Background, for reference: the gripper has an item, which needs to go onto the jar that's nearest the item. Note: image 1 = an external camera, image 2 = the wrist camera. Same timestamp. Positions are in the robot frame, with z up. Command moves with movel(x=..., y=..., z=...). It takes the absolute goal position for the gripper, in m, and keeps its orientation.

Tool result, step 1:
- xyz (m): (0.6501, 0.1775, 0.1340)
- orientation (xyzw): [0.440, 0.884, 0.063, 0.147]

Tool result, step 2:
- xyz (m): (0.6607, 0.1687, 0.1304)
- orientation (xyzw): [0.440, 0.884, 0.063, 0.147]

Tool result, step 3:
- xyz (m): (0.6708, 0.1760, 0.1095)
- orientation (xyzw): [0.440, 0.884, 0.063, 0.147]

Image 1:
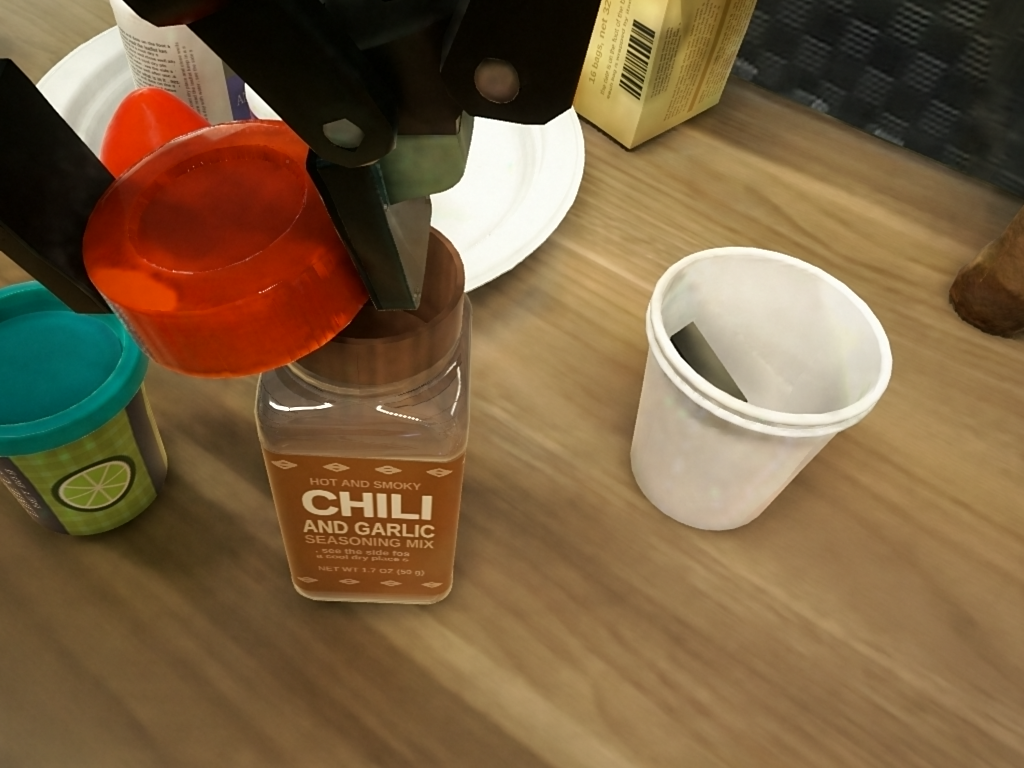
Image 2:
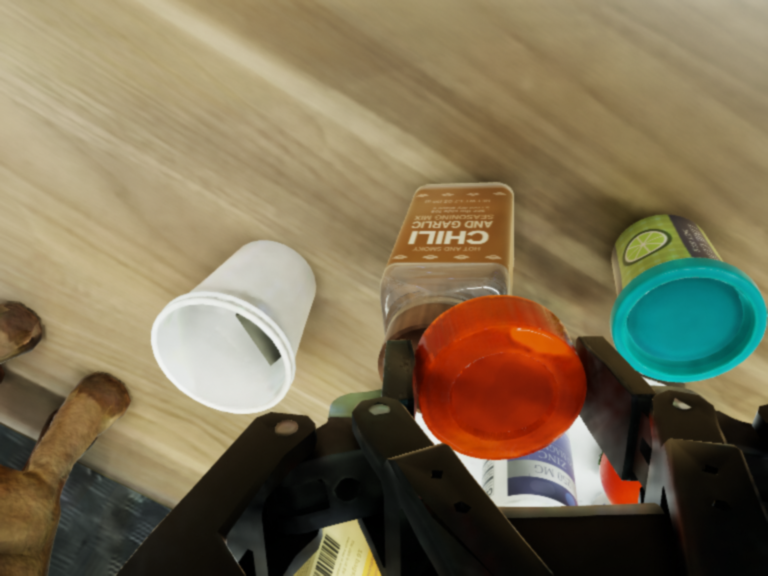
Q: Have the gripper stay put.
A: movel(x=0.6708, y=0.1760, z=0.1095)

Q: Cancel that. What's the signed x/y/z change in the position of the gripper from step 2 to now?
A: (0.0101, 0.0073, -0.0209)

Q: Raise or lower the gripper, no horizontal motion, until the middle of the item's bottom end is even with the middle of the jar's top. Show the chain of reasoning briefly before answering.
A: Now at (0.6708, 0.1760, 0.1095)
Move by (0.0000, 0.0000, -0.0085)
x: 0.6708 + 0.0000 = 0.6708
y: 0.1760 + 0.0000 = 0.1760
z: 0.1095 - 0.0085 = 0.1010
Final answer: movel(x=0.6708, y=0.1760, z=0.1010)
